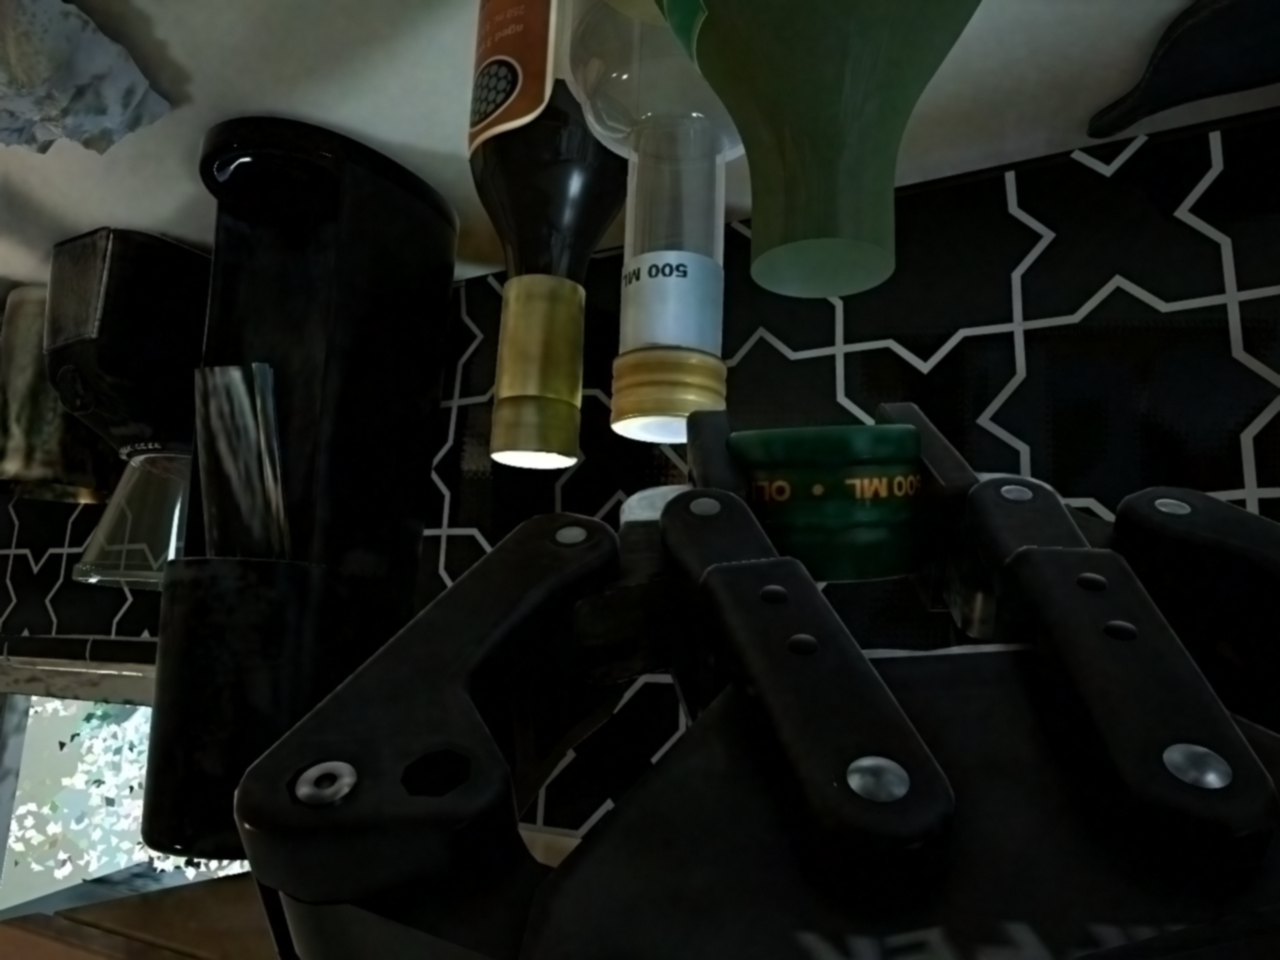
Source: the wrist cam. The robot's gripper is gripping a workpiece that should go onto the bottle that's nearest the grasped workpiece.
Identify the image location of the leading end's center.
(820, 429)
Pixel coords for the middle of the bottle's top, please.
(821, 270)
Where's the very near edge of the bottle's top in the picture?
(821, 238)
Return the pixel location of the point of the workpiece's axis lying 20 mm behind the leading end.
(825, 551)
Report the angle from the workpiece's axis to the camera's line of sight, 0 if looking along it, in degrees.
89°
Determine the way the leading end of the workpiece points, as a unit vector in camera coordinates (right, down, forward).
[-0.04, -1.00, -0.02]
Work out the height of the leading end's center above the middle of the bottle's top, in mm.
31.2 mm
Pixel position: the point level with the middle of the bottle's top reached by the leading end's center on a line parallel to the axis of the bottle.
(821, 251)
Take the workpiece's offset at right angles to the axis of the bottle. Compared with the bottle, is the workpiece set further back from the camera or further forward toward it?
Further forward
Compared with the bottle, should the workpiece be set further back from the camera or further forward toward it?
Further back
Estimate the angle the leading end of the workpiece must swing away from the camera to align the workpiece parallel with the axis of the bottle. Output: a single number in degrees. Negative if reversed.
13
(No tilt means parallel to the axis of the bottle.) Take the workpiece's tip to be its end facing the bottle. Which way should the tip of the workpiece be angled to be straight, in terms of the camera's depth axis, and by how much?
Away from the camera, 13°
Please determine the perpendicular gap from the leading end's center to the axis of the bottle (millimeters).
7.7 mm
